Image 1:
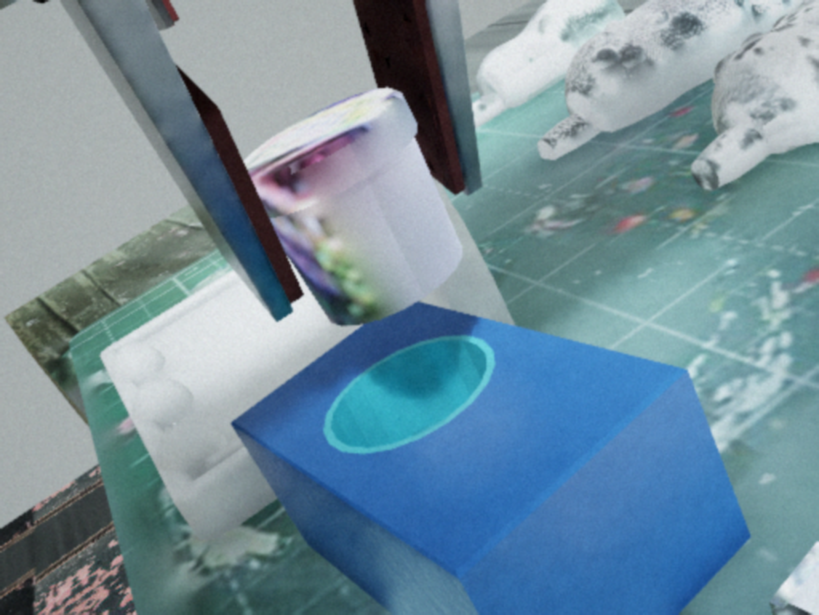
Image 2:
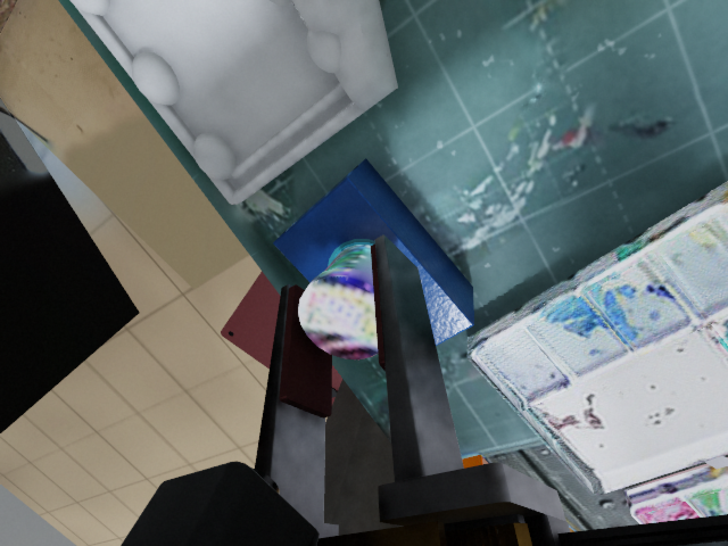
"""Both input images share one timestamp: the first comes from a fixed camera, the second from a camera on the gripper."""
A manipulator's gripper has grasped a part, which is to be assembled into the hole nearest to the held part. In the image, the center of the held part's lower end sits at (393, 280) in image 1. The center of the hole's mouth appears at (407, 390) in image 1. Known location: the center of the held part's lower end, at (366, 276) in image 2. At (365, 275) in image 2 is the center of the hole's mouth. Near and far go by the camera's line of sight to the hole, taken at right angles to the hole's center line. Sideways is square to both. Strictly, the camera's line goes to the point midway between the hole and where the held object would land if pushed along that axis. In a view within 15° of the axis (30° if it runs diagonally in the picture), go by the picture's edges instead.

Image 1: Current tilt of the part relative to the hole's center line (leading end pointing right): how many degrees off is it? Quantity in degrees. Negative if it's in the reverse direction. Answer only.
1
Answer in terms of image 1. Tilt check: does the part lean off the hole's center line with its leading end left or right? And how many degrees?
right, 1°
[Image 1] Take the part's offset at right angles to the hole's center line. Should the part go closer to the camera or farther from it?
Closer
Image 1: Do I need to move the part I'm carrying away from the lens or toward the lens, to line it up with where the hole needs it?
I need to move it toward the lens.
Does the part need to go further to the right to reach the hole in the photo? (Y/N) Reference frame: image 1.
N
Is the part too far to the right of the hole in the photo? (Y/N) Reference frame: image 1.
Y
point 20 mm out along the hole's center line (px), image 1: (360, 301)
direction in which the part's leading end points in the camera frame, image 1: [0.43, 0.81, 0.40]
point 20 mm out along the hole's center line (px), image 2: (354, 298)
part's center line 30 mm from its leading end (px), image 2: (345, 320)
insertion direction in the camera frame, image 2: [0.22, -0.46, 0.86]
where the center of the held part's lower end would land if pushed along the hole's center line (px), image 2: (374, 257)
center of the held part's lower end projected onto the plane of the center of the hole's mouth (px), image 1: (433, 358)
